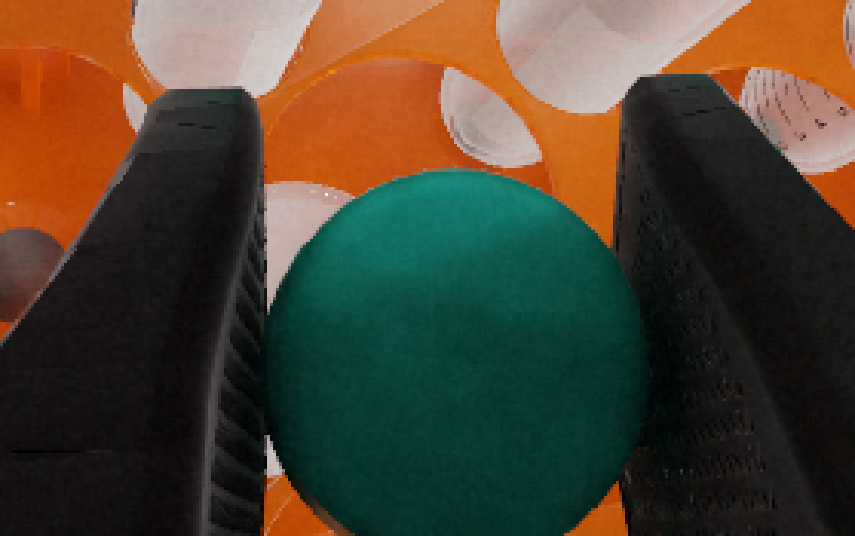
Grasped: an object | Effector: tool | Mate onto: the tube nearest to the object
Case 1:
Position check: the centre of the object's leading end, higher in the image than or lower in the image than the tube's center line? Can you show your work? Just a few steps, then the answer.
Leading end at (447, 370), tube at (295, 315)
Gap along the axis ≈ 10.0 mm
Pushed straight on, it lands at (416, 385)
Its miss has a component of 67.9 px toward the bottom of the picture
Scale that way ≈ 16.82 px/mm
Offset = 67.9 / 16.82 = 4.0 mm
Answer: lower

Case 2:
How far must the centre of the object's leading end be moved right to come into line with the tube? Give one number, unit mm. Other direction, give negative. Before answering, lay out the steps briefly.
Leading end at (447, 370), tube at (295, 315)
Gap along the axis ≈ 10.0 mm
Pushed straight on, it lands at (416, 385)
Its miss has a component of 121.5 px right
Scale that way ≈ 16.1 px/mm
Offset = 121.5 / 16.1 = 7.5 mm
Answer: -7.5

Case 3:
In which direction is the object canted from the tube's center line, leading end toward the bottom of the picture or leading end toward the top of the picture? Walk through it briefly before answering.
Leading end at (447, 370)
10 mm back along its center line: (457, 362)
If it were straight, that would be at (485, 353)
The difference has a component of 8.9 px toward the bottom of the picture
At about 19.95 px/mm, that's 8.9 / 19.95 = 0.4 mm
Its tail end leans asin(0.4 / 10) = 2° that way, so its leading end points toward the top of the picture
Answer: up

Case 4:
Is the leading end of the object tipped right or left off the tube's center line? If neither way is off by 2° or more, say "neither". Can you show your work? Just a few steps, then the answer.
Leading end at (447, 370)
10 mm back along its center line: (457, 362)
If it were straight, that would be at (485, 353)
The difference has a component of 27.3 px left
At about 18.89 px/mm, that's 27.3 / 18.89 = 1.4 mm
Its tail end leans asin(1.4 / 10) = 8° that way, so its leading end points right
Answer: right

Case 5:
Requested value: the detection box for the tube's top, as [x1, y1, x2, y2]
[159, 182, 424, 457]

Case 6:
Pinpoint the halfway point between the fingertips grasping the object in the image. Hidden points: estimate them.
(435, 197)

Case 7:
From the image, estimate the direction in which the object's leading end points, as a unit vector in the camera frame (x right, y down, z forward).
[-0.02, 0.32, 0.95]

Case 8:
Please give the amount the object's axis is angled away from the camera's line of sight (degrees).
4°
